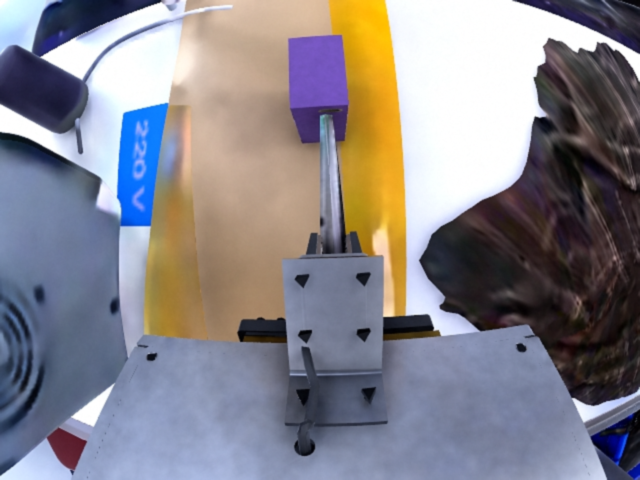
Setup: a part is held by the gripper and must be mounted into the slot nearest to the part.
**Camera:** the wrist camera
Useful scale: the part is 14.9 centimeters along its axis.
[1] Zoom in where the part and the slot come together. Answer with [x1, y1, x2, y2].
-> [260, 100, 360, 200]
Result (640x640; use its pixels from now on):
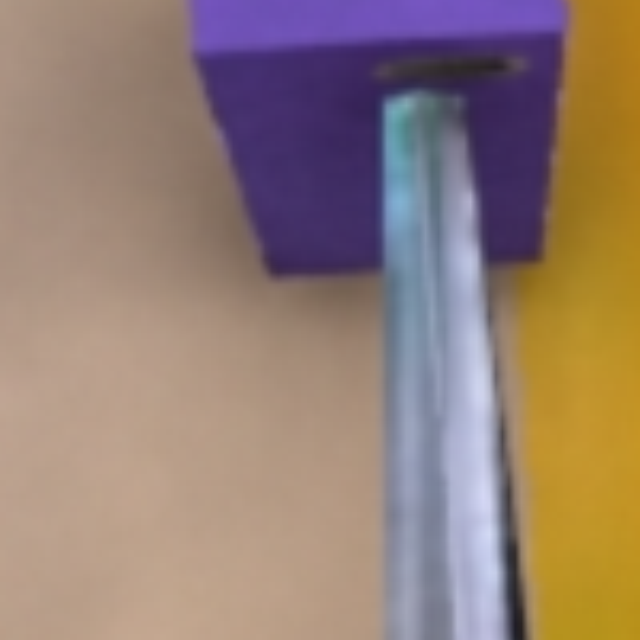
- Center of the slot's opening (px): [450, 68]
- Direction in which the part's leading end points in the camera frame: [-0.05, -0.99, -0.09]
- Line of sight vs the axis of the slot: 67 deg
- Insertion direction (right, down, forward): [-0.05, -1.00, -0.01]
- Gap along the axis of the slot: 2 mm
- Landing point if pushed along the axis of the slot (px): [422, 70]
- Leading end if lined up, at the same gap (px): [451, 89]
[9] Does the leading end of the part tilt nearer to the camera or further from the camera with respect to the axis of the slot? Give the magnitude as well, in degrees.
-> 5 deg nearer
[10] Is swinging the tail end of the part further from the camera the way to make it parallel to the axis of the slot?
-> No
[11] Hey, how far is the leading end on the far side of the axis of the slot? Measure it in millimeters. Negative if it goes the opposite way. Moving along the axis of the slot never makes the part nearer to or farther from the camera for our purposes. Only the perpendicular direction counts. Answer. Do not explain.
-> 0
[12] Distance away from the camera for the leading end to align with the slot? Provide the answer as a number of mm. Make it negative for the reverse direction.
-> 0
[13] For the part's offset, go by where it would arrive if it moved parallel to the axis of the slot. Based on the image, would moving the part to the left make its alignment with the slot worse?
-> Yes
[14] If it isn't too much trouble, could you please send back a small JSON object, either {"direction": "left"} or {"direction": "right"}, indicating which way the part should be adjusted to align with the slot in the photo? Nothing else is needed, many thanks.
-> {"direction": "right"}
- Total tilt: 5 deg
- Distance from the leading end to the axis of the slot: 3 mm
